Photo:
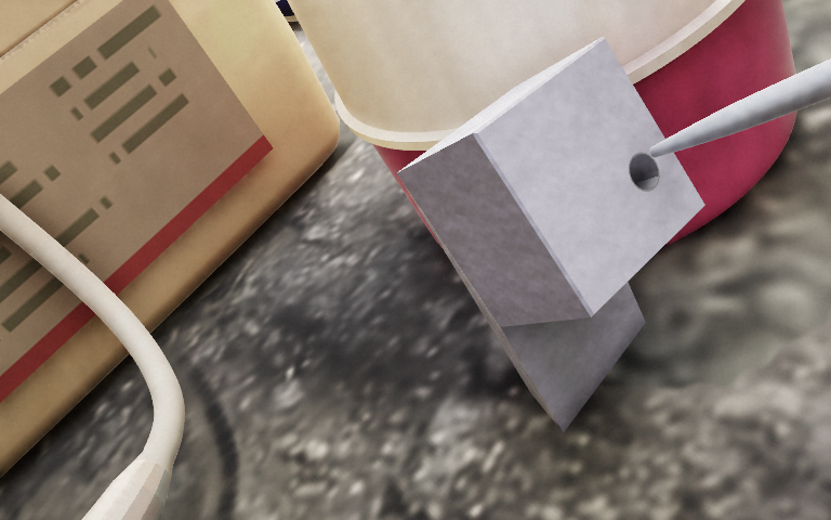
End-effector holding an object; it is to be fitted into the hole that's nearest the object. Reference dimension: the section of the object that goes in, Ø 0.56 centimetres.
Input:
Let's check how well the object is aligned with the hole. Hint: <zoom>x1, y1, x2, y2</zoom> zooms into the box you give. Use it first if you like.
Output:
<zoom>570, 90, 760, 280</zoom>
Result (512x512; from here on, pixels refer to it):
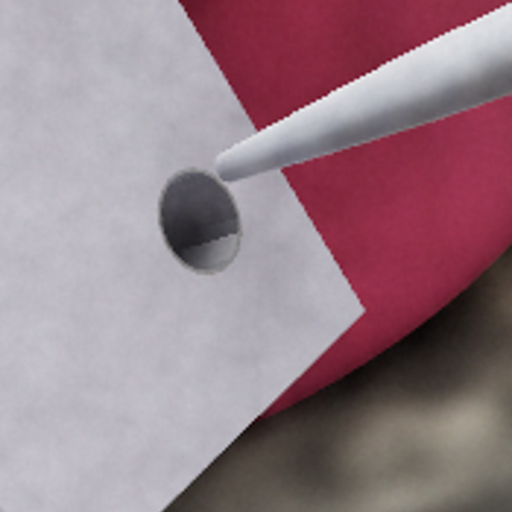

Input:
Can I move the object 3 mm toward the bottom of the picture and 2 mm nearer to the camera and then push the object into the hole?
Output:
Not yet. Tilt the object's tail end 2° toward the bottom of the picture, pivoting on its leading end. Then make that move, and guide it straight in.
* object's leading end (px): (226, 168)
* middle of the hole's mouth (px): (200, 221)
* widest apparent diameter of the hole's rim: 100 px
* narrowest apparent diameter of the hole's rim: 74 px
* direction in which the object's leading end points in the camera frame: [-0.45, 0.18, 0.88]
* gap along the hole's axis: 3 mm
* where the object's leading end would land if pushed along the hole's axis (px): (200, 177)
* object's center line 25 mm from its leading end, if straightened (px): (490, 75)
